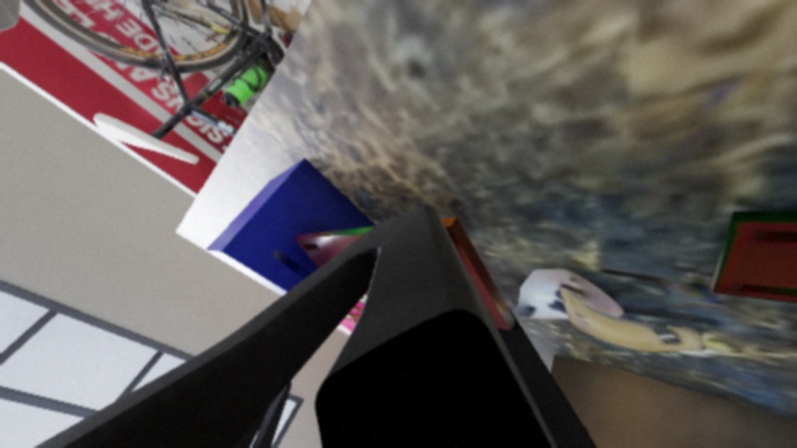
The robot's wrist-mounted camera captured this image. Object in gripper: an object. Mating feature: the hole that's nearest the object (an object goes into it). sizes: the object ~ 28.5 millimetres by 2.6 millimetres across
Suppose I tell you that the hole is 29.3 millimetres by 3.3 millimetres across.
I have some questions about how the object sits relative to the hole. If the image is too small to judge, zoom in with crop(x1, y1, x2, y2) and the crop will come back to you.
crop(210, 38, 620, 448)
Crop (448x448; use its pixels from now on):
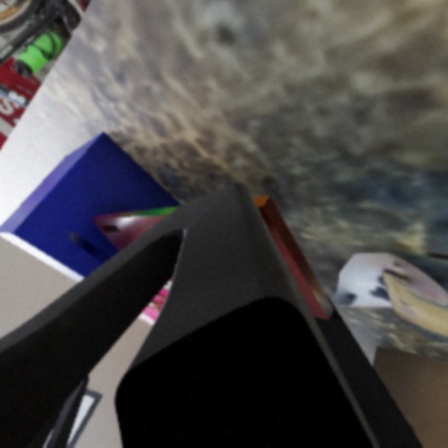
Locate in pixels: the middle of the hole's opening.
[102, 256]
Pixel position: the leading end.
[118, 245]
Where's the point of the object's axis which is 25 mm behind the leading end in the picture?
[149, 248]
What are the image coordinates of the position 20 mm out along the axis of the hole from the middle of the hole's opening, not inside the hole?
[126, 261]
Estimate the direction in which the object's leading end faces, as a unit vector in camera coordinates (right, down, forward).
[-0.63, 0.07, 0.77]
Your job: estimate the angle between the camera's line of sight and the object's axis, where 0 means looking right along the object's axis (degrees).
23
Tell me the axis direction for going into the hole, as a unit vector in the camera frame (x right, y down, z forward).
[-0.65, 0.06, 0.75]
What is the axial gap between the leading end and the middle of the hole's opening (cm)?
0.10
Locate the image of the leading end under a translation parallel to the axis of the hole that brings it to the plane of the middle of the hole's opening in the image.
[117, 245]
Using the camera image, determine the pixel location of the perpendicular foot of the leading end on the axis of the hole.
[103, 256]
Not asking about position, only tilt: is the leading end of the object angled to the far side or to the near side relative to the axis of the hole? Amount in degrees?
1° to the far side
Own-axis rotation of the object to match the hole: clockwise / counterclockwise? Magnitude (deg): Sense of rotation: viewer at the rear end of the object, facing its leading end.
13° counterclockwise
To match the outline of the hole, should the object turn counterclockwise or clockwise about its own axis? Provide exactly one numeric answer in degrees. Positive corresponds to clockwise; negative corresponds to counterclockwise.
-13
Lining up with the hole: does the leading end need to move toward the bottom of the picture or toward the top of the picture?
down
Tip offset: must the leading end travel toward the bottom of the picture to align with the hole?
yes
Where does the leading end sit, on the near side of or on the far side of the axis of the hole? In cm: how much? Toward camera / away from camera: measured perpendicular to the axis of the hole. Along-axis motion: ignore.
0.49 cm to the far side
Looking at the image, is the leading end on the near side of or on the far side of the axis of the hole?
far side
